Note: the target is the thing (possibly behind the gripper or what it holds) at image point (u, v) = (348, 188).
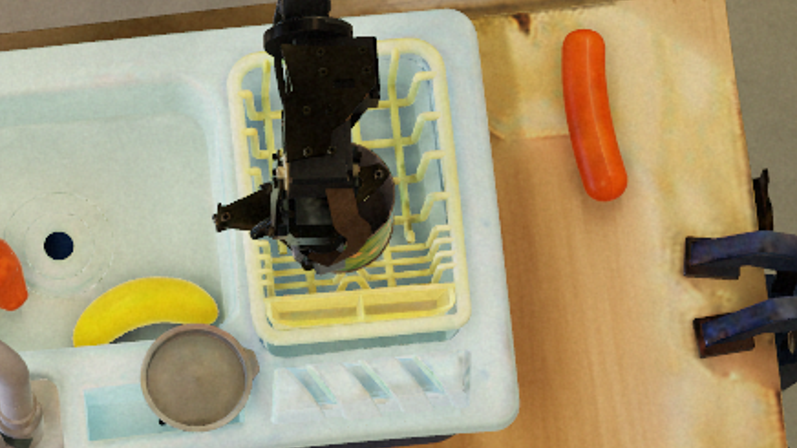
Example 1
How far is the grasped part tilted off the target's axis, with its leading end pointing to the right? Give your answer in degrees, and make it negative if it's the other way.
0
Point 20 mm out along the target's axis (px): x=349, y=178
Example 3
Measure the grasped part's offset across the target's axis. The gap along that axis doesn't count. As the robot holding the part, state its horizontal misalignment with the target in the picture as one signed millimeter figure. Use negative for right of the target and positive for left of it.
+4 mm
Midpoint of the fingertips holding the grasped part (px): x=291, y=209
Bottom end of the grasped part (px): x=338, y=220
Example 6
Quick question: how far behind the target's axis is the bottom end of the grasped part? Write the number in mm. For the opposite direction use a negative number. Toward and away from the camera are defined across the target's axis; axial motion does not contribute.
-21
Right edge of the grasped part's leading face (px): x=393, y=227
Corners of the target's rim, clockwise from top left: x=237, y=63, x=430, y=46, x=462, y=314, x=265, y=332
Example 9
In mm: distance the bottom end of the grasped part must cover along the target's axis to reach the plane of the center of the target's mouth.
Hard to tell at this size: roughly 0 to 235 mm. A closer look would settle it.
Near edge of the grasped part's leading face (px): x=331, y=273
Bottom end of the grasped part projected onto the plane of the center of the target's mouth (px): x=337, y=221
